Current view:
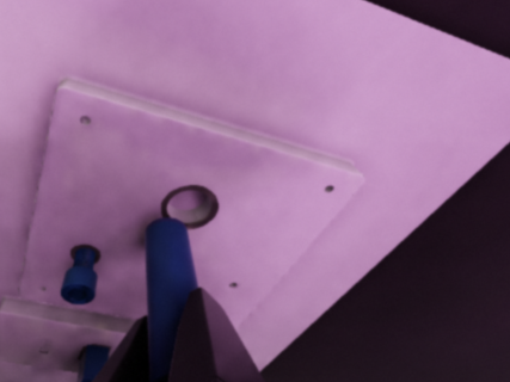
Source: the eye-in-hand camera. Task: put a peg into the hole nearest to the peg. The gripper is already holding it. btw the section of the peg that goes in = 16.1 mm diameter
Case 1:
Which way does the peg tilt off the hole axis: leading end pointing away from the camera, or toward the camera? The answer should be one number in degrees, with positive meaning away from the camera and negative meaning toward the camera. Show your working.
Leading end at x=165, y=232
30 mm back along its center line: x=174, y=310
If it were straight, that would be at x=173, y=310
The difference has a component of 0.0 px away from the camera
At about 2.02 px/mm, that's 0.0 / 2.02 = 0.0 mm
Its tail end leans asin(0.0 / 30) = 0° that way
Answer: 0

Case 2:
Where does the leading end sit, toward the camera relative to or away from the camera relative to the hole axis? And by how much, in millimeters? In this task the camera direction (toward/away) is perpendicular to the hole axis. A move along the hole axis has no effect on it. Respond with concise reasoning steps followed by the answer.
Leading end at x=165, y=232, hole at x=189, y=208
Gap along the axis ≈ 5.5 mm
Pushed straight in, it lands at x=164, y=221
Its miss has a component of 10.4 px away from the camera
Scale that way ≈ 1.93 px/mm
Offset = 10.4 / 1.93 = 5.4 mm
Answer: 5.4 mm away

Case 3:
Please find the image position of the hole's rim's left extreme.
x=166, y=211

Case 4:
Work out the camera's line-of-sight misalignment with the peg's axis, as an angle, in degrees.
47
